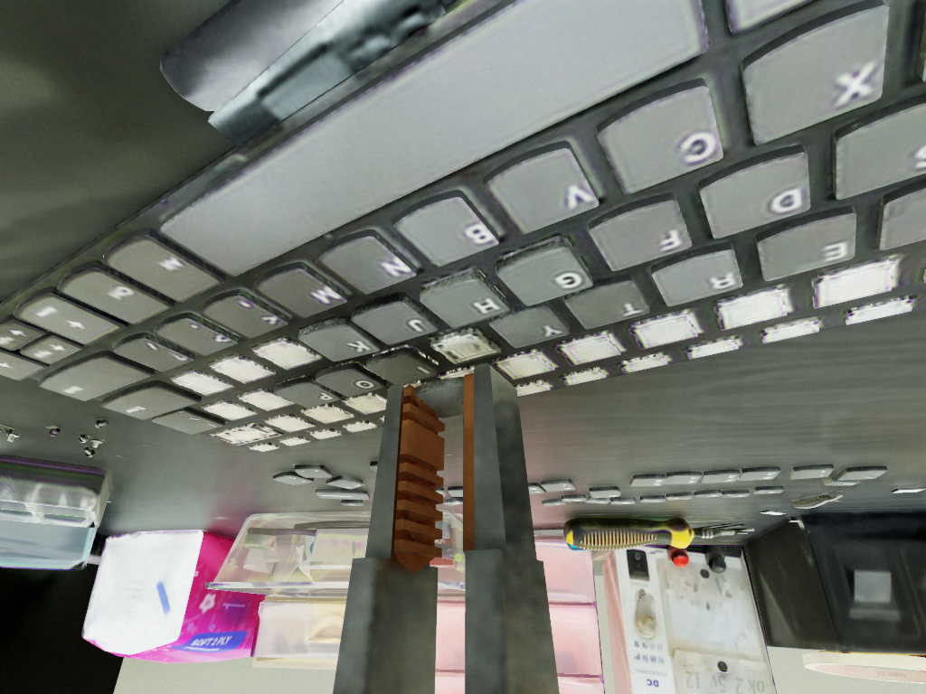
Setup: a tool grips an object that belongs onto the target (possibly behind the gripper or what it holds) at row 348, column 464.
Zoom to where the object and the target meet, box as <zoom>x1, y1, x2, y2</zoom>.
<zoom>350, 250, 520, 420</zoom>
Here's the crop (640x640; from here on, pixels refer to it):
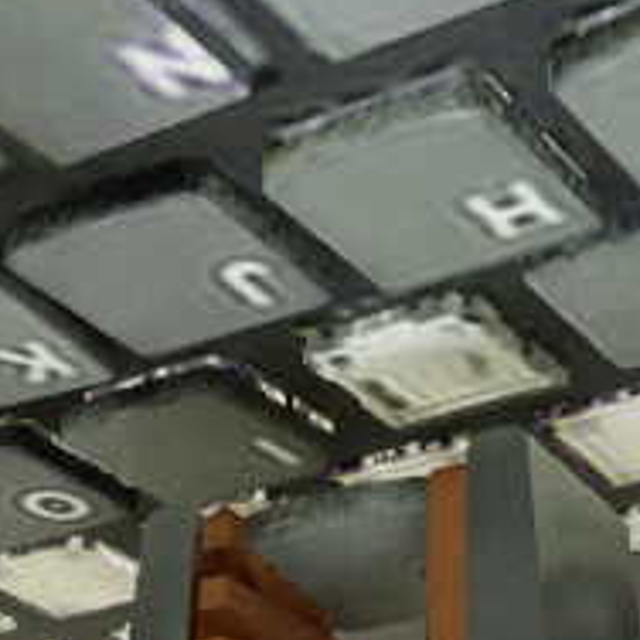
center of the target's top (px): [432, 371]
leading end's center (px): [391, 541]
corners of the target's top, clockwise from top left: [292, 355], [468, 302], [568, 387], [400, 432]
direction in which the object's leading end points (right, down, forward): [0.04, -0.84, 0.54]
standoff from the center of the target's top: 13 mm
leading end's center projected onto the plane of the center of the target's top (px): [397, 368]

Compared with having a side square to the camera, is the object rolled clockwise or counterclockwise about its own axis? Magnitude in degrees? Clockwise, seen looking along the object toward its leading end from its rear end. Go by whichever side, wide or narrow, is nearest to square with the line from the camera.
30 deg counterclockwise

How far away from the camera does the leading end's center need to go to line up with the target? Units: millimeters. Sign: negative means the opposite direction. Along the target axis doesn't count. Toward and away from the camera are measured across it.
0

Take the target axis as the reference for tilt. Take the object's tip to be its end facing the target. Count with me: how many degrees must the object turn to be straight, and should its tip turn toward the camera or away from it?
4 degrees, toward the camera.

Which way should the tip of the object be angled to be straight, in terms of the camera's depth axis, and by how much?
Toward the camera, 4°

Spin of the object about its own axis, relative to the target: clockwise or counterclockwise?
clockwise

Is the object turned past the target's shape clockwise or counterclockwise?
clockwise
